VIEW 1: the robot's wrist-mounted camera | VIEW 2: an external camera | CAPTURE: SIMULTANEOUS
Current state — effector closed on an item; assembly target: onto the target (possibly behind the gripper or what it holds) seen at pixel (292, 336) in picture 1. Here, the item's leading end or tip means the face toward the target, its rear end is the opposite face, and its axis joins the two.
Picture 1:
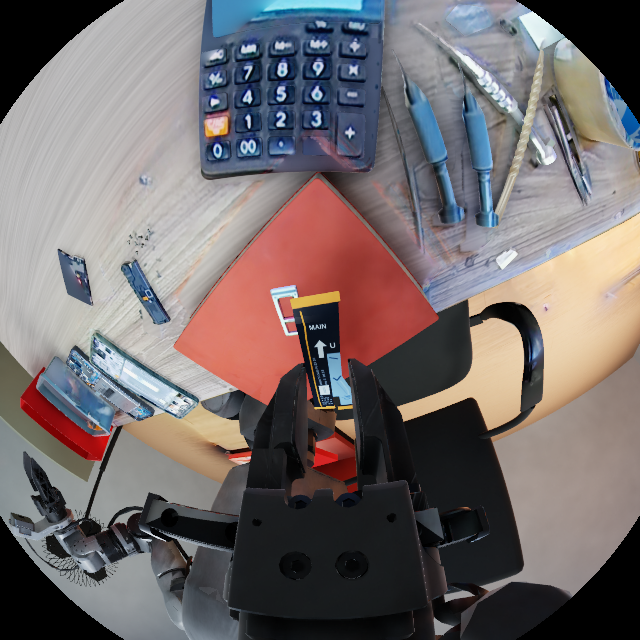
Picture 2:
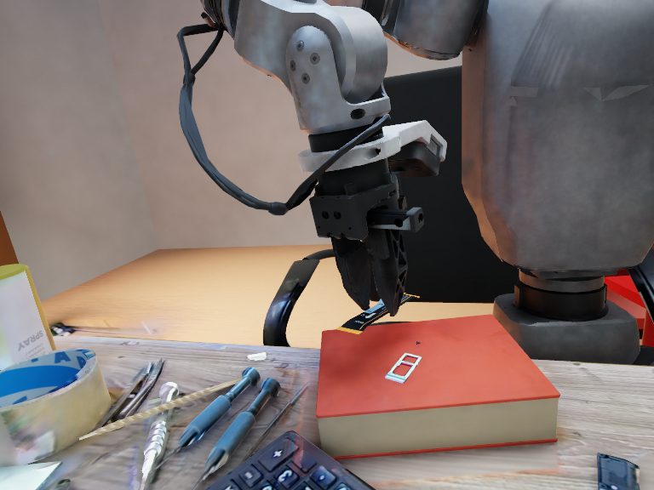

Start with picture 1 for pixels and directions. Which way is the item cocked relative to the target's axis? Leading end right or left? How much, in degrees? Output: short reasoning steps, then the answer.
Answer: Leading end at [324, 368]
10 mm back along its center line: [324, 385]
If it were straight, that would be at [324, 384]
The difference has a component of 0.4 px right
At about 2.12 px/mm, that's 0.4 / 2.12 = 0.2 mm
Its rear end leans asin(0.2 / 10) = 1° that way, so its leading end points left
Final answer: 1 degree left
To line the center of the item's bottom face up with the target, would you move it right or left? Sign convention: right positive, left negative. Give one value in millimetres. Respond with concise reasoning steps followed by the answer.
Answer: Leading end at [324, 368], target at [292, 336]
Gap along the axis ≈ 40.9 mm
Pushed straight on, it lands at [324, 317]
Its miss has a component of 29.9 px right
Scale that way ≈ 1.58 px/mm
Offset = 29.9 / 1.58 = 18.9 mm
Final answer: -18.9
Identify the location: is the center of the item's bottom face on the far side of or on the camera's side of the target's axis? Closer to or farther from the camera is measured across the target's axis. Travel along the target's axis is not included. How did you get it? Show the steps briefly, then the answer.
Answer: Picture 1: leading end at [324, 368], target at [292, 336]
Picture 2: leading end at [382, 311], target at [418, 356]
Let g be the gap along the axis, d the offset away from picture 1's camera, and s the offset to the right in picture 1
s ≈ 19.0 mm
In picture 1 it looks 13.6 mm out along the axis: 0.67 g + 0.74 d - 0.06 s = 13.6
In picture 2 it looks -25.7 mm across the axis (right is positive): 0.63 d - 0.77 s = -25.7
Solving: g = 41.4 mm, d = -17.6 mm
Final answer: Camera's side
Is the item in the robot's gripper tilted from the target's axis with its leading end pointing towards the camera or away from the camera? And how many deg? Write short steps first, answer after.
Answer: If it were straight, the item would be seen about 49° from end-on
It's seen about 54° from end-on
Its rear end leans 54 - 49 = 5° away from the camera, so its leading end points towards the camera
Final answer: 5 degrees towards
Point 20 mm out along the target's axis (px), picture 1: [289, 358]
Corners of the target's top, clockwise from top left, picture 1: [317, 175], [442, 318], [283, 414], [171, 348]
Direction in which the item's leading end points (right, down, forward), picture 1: [0.00, -0.69, 0.73]
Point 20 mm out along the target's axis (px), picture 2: [417, 333]
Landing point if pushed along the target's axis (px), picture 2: [386, 356]
